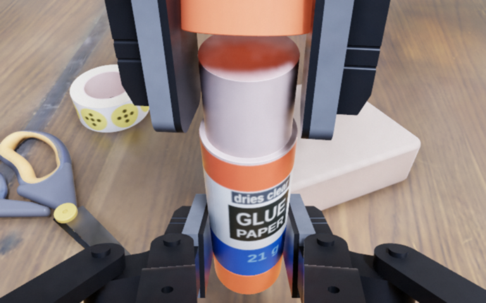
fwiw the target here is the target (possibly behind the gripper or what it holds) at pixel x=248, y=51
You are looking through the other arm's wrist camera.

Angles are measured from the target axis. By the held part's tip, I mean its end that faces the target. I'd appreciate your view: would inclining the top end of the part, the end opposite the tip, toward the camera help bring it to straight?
Yes

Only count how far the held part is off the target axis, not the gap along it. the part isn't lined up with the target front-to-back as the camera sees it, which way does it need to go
back, away from the camera

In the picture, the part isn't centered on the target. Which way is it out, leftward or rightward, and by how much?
Leftward, 0.7 mm

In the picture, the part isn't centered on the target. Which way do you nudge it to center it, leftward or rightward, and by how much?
Rightward, 0.7 mm
